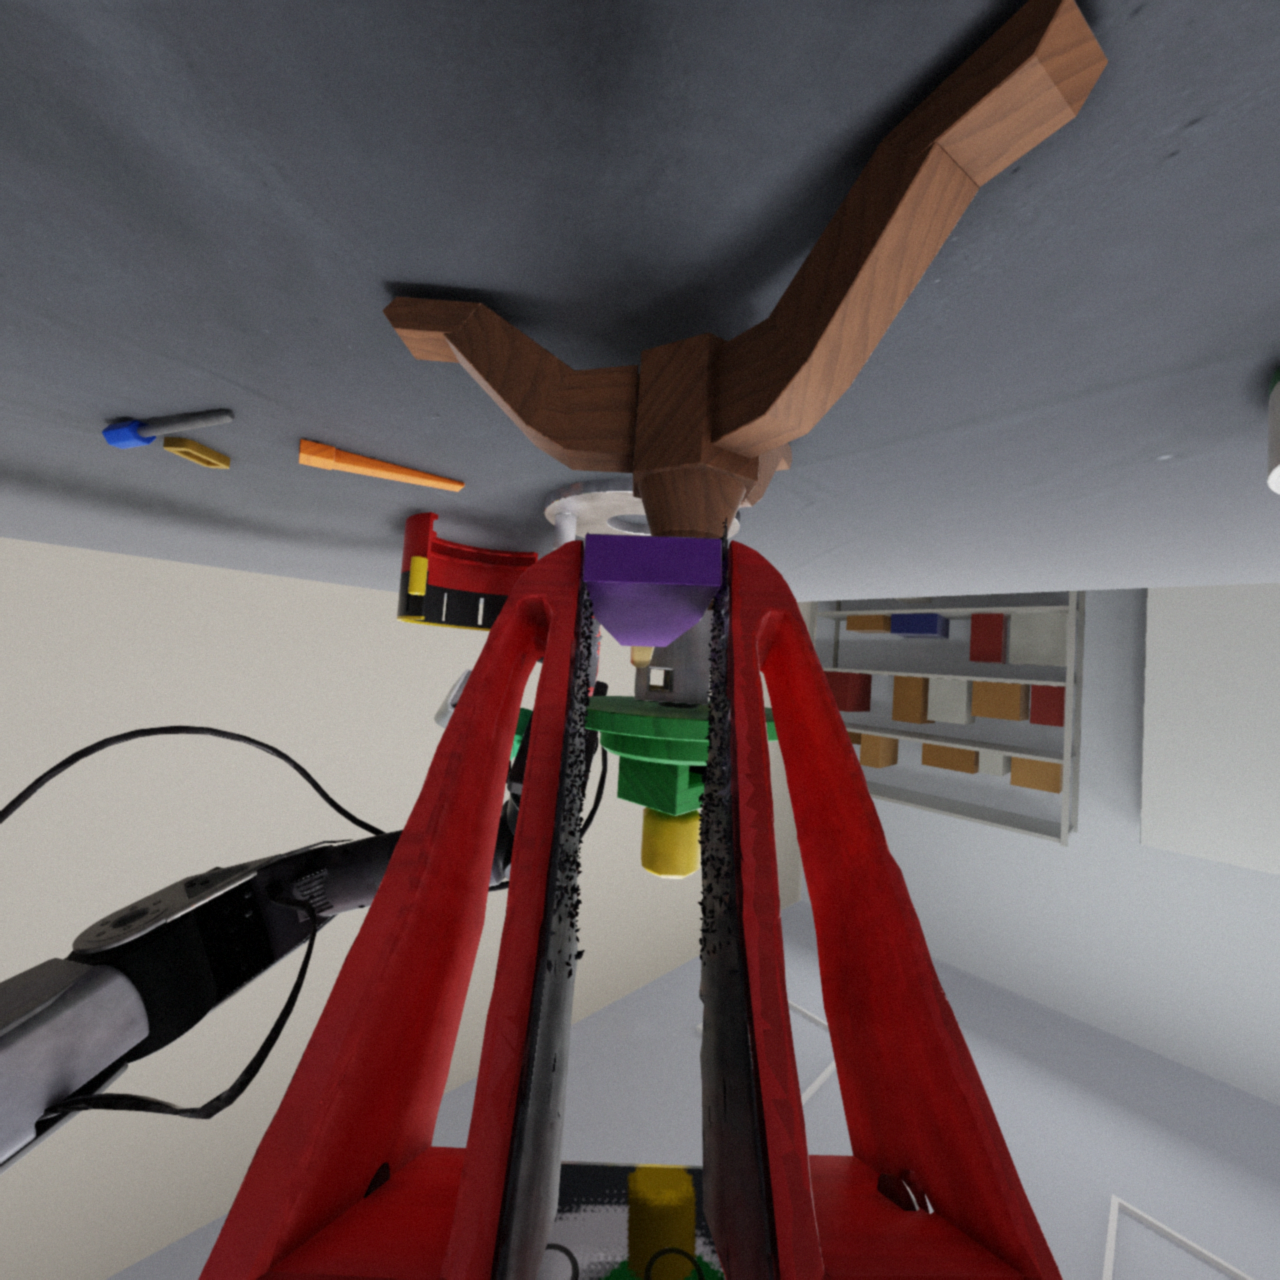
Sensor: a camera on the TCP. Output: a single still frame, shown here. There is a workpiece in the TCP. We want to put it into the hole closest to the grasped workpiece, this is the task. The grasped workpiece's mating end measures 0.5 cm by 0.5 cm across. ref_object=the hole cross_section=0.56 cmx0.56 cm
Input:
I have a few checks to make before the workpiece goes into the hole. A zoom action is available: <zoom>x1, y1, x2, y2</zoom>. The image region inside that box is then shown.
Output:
<zoom>570, 590, 690, 710</zoom>
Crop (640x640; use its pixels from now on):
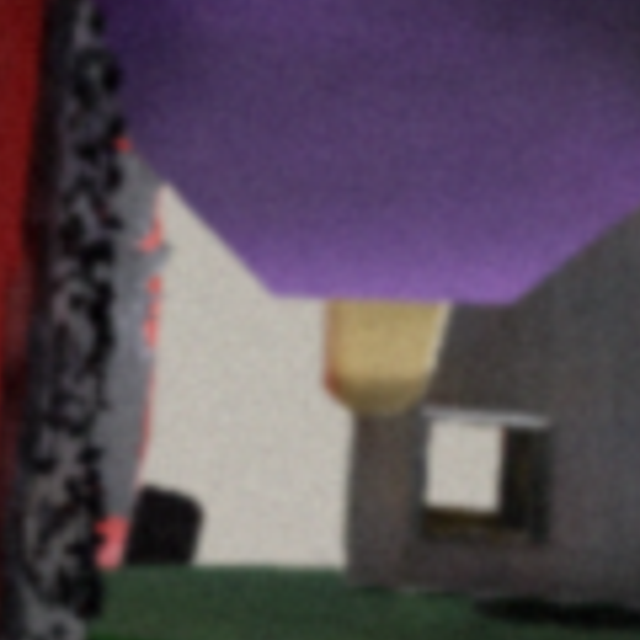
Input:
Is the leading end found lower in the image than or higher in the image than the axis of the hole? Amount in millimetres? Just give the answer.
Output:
5.7 mm higher
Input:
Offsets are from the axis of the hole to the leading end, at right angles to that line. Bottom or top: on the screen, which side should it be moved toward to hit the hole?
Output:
bottom
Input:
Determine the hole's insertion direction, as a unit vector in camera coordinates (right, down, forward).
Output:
[-0.02, 0.04, 1.00]
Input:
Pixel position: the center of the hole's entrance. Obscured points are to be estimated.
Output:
[481, 479]
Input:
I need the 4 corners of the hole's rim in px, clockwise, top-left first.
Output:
[427, 417], [543, 425], [535, 542], [419, 534]
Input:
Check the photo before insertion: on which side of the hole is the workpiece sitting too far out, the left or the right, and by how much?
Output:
The left, 5.5 mm
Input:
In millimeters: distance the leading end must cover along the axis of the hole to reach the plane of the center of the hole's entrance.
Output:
Hard to tell from nearly end-on: about 2 to 17 mm. A look from the side would help.
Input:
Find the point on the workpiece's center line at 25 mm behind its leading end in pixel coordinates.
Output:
[387, 268]
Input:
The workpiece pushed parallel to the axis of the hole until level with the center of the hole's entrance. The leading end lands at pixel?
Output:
[373, 366]
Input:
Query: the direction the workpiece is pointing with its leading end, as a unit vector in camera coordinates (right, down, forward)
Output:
[-0.02, 0.19, 0.98]
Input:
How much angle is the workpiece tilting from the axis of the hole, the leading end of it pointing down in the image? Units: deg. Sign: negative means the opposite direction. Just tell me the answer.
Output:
9
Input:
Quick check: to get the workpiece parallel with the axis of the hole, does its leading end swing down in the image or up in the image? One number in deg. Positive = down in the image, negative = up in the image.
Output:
-9
